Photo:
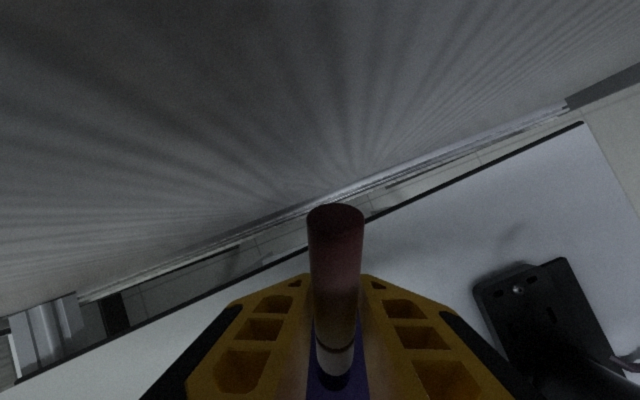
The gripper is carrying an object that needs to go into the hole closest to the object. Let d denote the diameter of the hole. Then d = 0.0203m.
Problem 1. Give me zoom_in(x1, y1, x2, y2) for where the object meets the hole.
zoom_in(240, 240, 400, 400)
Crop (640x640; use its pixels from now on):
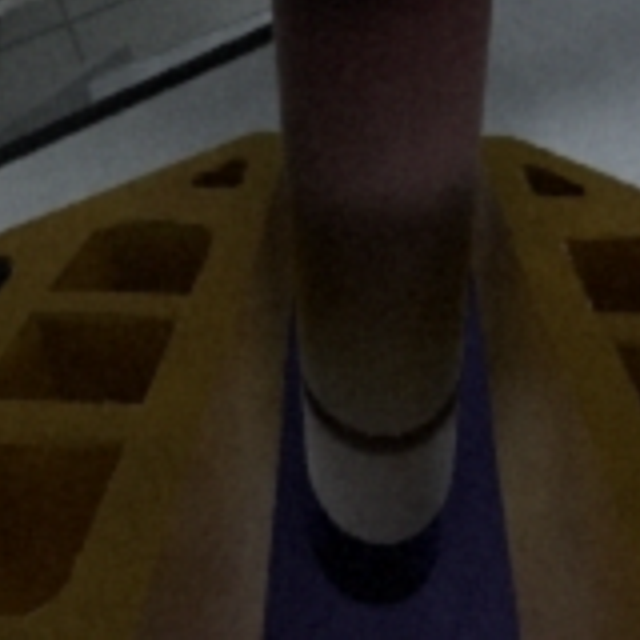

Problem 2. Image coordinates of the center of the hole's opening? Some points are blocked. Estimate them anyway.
[373, 515]

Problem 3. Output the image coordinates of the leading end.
[379, 455]

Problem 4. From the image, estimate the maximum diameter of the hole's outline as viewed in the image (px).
169

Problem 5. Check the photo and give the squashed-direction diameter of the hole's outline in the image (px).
135

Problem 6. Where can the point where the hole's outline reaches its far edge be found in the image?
[385, 440]

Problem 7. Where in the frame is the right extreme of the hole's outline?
[441, 537]

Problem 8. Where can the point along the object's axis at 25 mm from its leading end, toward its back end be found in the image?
[379, 346]

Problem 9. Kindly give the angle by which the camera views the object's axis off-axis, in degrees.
24.2

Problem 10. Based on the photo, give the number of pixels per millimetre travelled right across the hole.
6.9

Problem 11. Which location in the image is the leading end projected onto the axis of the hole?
[385, 439]

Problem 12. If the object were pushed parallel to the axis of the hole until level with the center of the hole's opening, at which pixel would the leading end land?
[367, 531]

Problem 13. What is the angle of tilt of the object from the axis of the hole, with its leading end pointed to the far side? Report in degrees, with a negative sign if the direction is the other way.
+2.2

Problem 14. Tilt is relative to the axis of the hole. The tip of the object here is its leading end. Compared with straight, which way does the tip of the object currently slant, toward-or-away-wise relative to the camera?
Away from the camera

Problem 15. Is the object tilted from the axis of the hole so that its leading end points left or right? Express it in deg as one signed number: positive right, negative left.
+4.4

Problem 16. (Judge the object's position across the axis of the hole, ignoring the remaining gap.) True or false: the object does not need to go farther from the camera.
False

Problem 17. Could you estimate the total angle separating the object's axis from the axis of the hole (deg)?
4.9
